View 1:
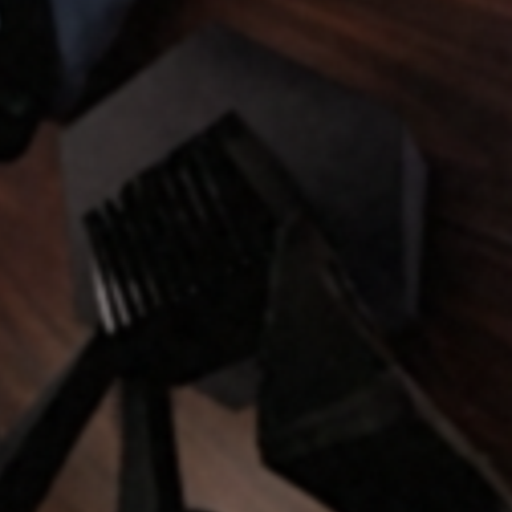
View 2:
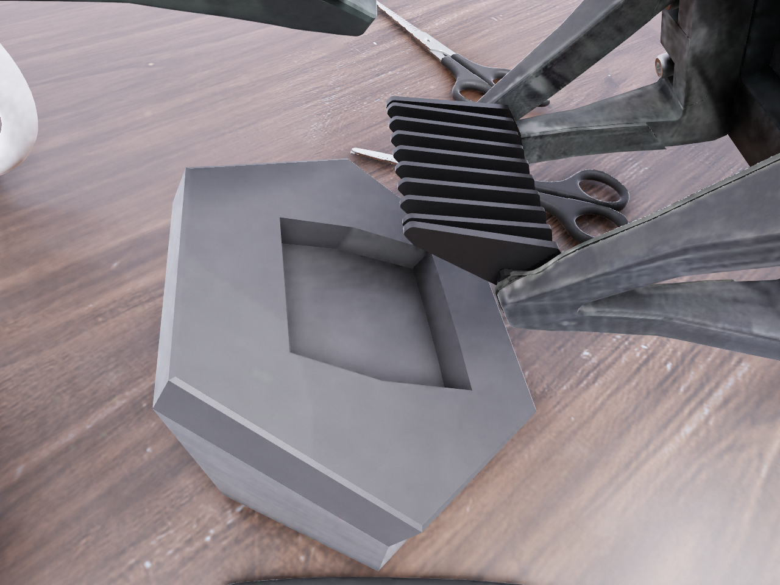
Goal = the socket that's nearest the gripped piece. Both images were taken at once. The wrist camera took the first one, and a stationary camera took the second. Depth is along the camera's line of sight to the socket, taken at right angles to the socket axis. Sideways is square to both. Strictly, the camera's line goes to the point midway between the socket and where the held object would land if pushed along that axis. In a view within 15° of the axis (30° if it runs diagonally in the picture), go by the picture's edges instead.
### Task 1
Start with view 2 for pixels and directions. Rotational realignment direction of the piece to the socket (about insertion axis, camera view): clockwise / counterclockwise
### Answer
counterclockwise
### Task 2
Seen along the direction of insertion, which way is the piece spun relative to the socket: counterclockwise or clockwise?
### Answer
It's spun clockwise.
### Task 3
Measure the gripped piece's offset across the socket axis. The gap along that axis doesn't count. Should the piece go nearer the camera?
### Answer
Yes
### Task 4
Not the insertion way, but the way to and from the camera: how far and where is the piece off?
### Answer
4 mm too far from the camera
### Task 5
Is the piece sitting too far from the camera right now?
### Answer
Yes
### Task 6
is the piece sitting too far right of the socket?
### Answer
yes
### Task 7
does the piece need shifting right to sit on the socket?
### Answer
no
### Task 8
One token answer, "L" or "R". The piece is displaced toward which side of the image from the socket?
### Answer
R
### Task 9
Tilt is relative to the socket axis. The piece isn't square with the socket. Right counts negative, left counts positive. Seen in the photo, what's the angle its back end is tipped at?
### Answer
-9°
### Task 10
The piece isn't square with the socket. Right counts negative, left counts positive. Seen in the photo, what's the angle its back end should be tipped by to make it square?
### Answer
9°
